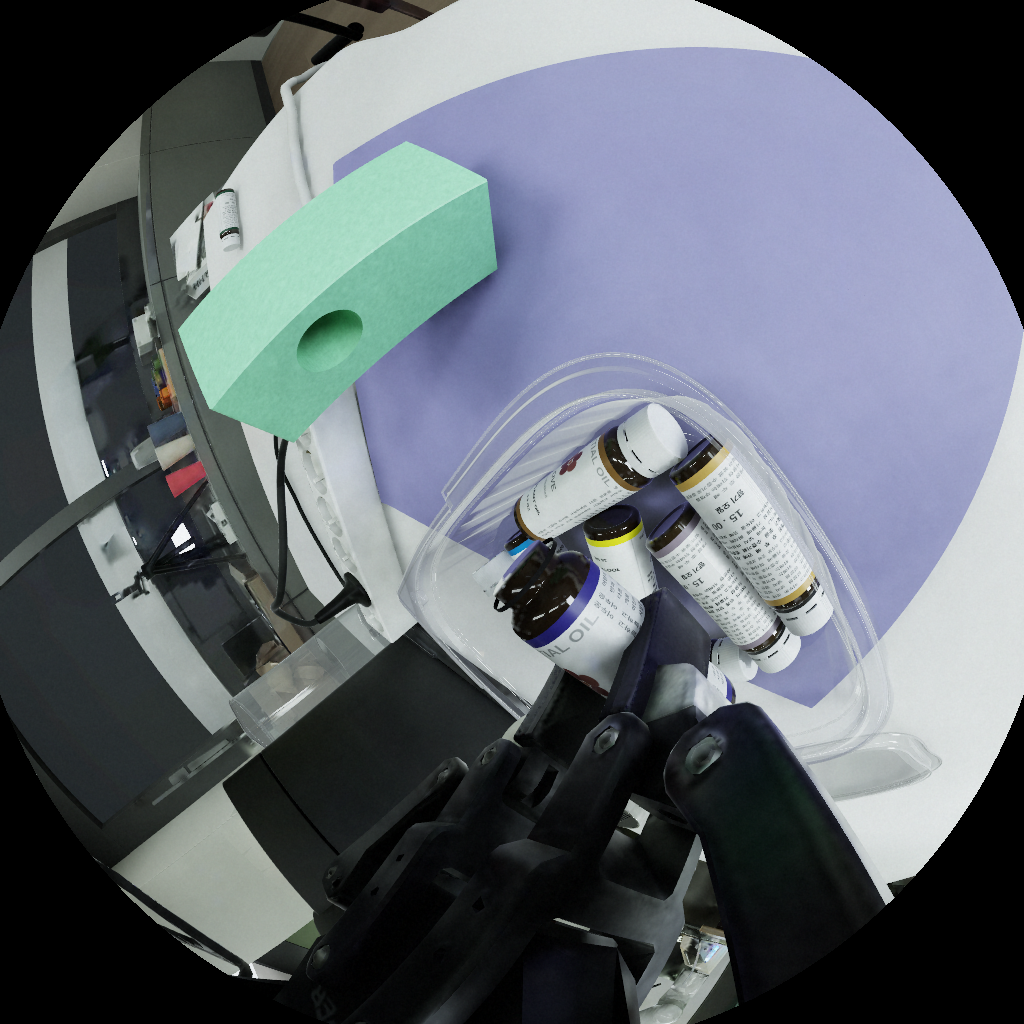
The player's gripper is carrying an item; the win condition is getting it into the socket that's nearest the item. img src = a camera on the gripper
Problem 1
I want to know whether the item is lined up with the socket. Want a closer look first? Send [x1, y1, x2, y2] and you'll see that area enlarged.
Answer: [190, 170, 810, 790]
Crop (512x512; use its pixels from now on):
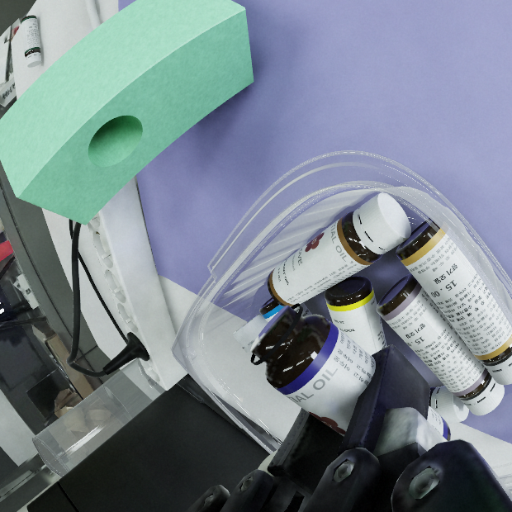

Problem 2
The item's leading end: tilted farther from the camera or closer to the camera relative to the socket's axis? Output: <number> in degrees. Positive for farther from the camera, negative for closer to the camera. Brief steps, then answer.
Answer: If it were straight, the item would be seen about 93° from end-on
It's seen about 100° from end-on
Its tail end leans 100 - 93 = 7° farther from the camera, so its leading end points closer to the camera
So: -7

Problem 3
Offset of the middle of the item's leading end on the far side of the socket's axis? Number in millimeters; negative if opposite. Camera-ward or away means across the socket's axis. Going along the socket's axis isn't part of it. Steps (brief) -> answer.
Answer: Leading end at (269, 328), socket at (116, 142)
Gap along the axis ≈ 91.6 mm
Pushed straight in, it lands at (96, 124)
Its miss has a component of 25.6 px closer to the camera
Scale that way ≈ 1.71 px/mm
Offset = 25.6 / 1.71 = 15.0 mm
So: -15.0

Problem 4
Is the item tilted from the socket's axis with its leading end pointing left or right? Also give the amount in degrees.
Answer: Left, 9°

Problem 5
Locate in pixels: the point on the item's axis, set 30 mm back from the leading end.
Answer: (347, 390)

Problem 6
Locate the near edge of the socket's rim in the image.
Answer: (102, 125)

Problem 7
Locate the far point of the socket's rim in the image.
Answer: (127, 156)

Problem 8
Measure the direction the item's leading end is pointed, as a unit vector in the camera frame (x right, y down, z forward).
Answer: [-0.77, -0.64, -0.07]

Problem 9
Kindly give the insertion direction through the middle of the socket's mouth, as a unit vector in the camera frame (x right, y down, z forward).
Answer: [-0.66, -0.74, 0.07]

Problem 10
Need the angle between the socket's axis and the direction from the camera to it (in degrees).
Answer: 48°

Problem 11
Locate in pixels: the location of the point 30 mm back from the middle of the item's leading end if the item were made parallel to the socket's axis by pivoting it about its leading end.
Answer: (340, 405)

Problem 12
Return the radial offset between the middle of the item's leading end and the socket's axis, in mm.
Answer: 15.1 mm
